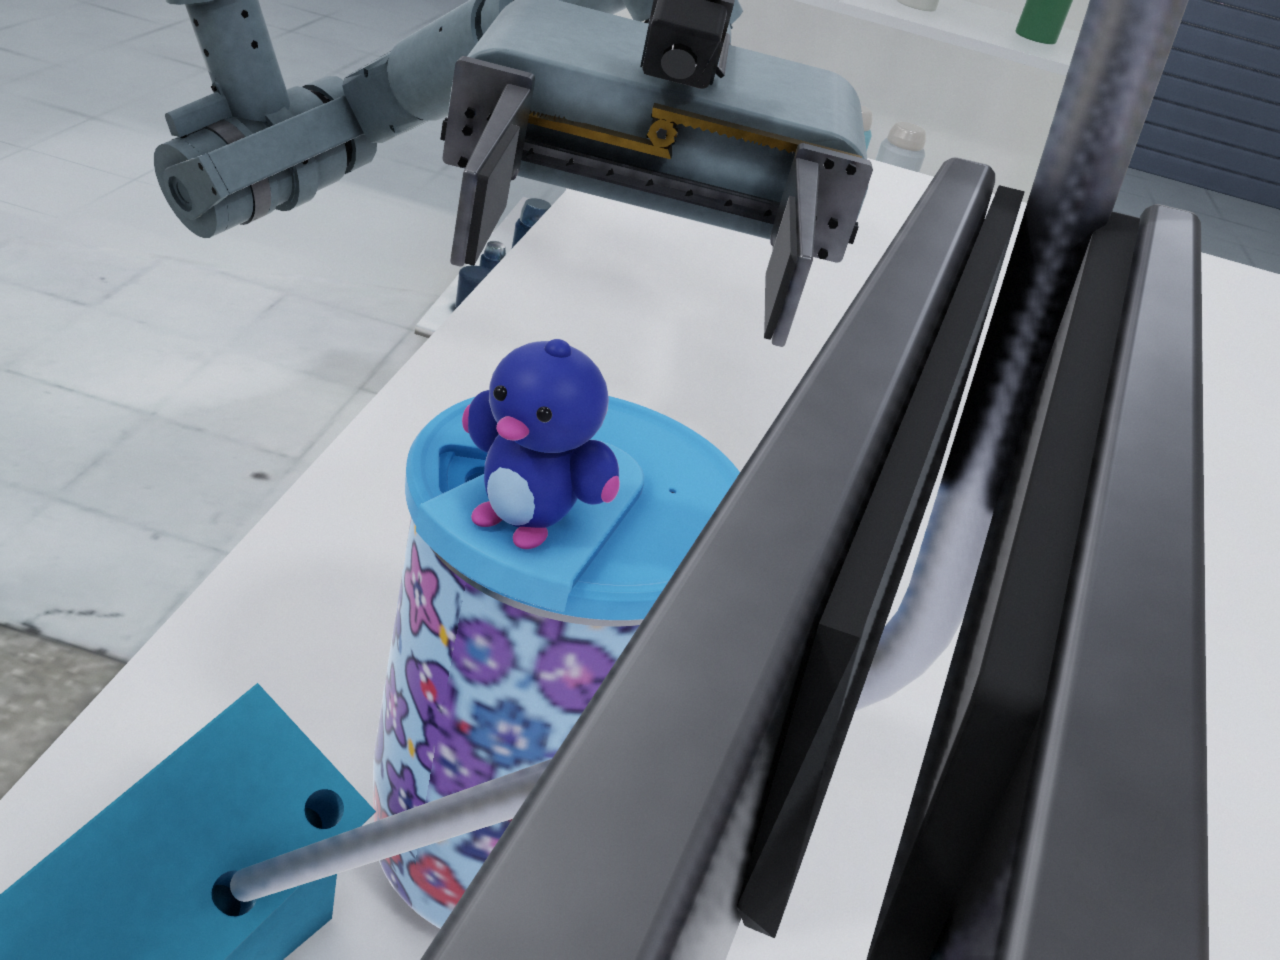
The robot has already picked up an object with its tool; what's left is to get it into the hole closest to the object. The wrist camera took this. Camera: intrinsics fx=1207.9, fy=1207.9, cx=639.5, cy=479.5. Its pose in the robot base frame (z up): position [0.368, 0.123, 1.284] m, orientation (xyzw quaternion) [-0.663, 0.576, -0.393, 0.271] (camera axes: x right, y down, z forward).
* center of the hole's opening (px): (234, 893)
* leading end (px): (245, 885)
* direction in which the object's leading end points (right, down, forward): [-0.63, 0.40, 0.67]
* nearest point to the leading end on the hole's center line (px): (257, 875)
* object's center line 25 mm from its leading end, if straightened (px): (271, 864)
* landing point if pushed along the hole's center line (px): (223, 902)

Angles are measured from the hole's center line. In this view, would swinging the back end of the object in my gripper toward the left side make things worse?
No

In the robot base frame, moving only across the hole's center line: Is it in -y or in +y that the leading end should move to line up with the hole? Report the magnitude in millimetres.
1.6 mm -y

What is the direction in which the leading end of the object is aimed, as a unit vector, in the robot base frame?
[0.32, 0.48, -0.82]

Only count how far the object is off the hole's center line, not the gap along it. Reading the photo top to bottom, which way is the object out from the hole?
Toward the bottom

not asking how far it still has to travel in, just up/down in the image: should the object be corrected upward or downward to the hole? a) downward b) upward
b

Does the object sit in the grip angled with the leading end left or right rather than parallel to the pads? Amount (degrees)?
39° left

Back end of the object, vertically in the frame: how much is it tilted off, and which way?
3°, up

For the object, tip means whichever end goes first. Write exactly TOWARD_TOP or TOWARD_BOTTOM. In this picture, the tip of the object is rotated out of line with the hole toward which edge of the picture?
TOWARD_BOTTOM

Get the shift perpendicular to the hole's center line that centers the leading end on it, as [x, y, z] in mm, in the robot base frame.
[2.1, -1.6, 0.5]
